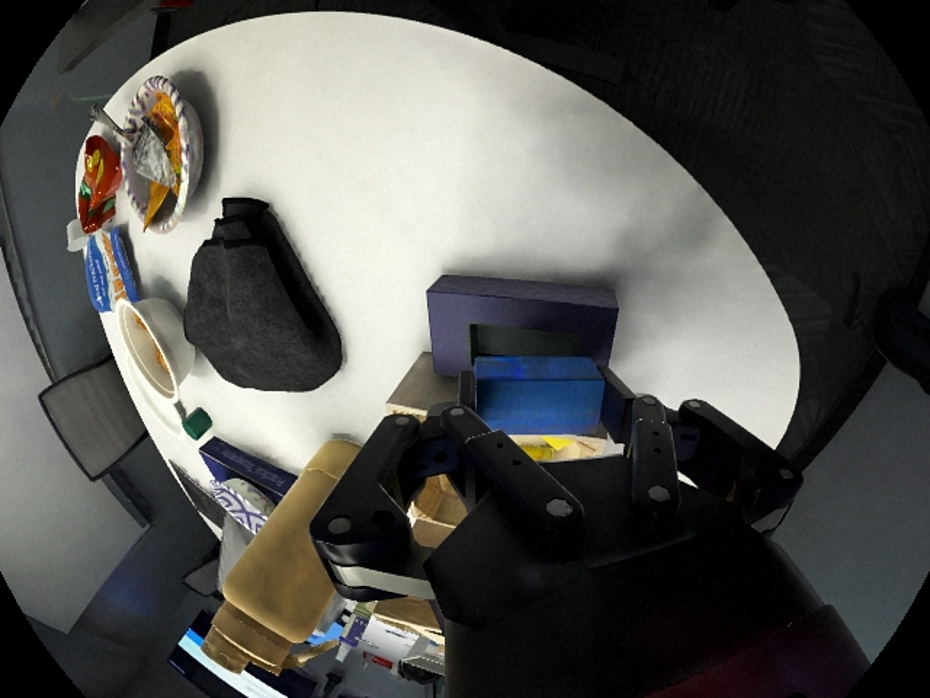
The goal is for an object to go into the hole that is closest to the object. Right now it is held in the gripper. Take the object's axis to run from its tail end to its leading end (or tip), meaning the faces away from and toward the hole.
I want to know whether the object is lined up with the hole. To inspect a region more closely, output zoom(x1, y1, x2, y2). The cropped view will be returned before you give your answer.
zoom(430, 290, 690, 550)
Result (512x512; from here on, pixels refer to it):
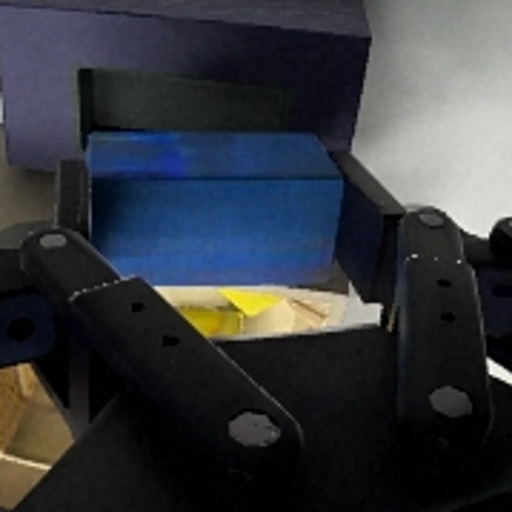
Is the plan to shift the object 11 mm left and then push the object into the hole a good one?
Not yet. Swing the object's tail end 11° left and 14° farther from the camera, pivoting on its leading end. Then make that move, and push it straight in.
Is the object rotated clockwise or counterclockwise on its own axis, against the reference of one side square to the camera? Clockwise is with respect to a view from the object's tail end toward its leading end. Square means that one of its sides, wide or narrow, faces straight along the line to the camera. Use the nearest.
Clockwise
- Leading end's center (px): [201, 183]
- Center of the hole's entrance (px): [177, 122]
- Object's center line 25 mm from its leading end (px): [214, 229]
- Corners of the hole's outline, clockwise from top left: [77, 67], [285, 89], [273, 175], [80, 151]
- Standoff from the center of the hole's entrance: 27 mm
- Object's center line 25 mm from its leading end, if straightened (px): [187, 245]
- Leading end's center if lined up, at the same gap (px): [162, 174]
